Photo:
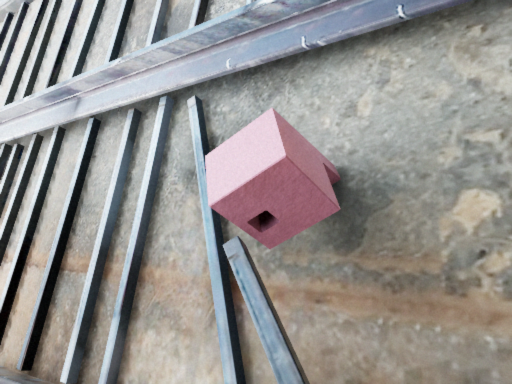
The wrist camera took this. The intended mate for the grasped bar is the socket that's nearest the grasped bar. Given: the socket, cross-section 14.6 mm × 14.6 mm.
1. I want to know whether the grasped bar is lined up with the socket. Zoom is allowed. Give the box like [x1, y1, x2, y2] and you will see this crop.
[190, 200, 360, 370]
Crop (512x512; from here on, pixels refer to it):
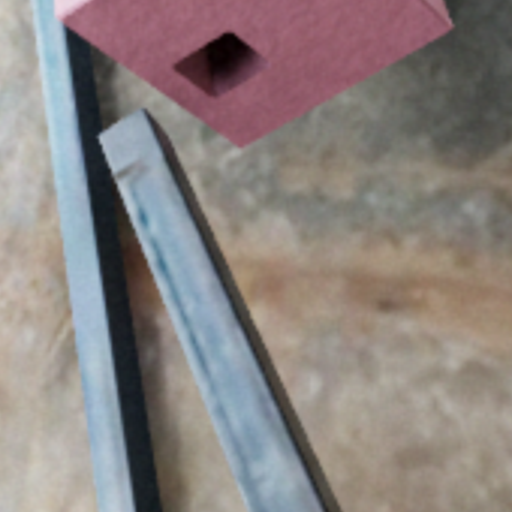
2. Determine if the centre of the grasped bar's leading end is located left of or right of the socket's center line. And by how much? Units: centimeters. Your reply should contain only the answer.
Left, 1.9 cm
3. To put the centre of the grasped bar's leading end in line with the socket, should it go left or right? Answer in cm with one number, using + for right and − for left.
1.9
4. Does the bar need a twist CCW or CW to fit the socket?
It needs a 13° twist CCW.
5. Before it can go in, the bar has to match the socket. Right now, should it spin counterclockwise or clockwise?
counterclockwise
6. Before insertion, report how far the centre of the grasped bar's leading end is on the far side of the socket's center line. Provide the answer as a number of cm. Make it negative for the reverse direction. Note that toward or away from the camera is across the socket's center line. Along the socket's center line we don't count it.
1.2
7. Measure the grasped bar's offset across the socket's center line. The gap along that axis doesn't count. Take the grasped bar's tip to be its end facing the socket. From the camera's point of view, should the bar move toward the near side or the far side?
Toward the near side.
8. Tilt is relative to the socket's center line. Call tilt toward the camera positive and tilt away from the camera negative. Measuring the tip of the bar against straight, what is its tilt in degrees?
-7°
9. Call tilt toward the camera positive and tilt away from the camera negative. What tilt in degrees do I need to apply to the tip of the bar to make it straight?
+7°
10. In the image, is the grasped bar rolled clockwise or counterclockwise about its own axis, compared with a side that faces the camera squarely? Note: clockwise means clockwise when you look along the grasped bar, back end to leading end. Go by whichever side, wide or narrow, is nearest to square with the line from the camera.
Counterclockwise
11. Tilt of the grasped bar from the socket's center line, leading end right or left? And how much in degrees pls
Left, 12 degrees
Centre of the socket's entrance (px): (221, 65)
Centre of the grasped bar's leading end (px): (132, 134)
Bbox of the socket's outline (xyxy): [169, 29, 273, 99]
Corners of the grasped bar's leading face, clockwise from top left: (96, 134), (143, 104), (168, 134), (122, 163)
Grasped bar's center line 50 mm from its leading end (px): (218, 332)
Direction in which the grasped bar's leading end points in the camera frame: [-0.33, -0.57, 0.75]
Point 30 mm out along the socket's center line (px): (246, 192)
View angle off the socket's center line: 50 degrees
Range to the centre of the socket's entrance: 23.8 cm
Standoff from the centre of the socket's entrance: 0.4 cm
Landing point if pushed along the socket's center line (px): (130, 118)
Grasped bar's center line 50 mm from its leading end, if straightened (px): (160, 367)
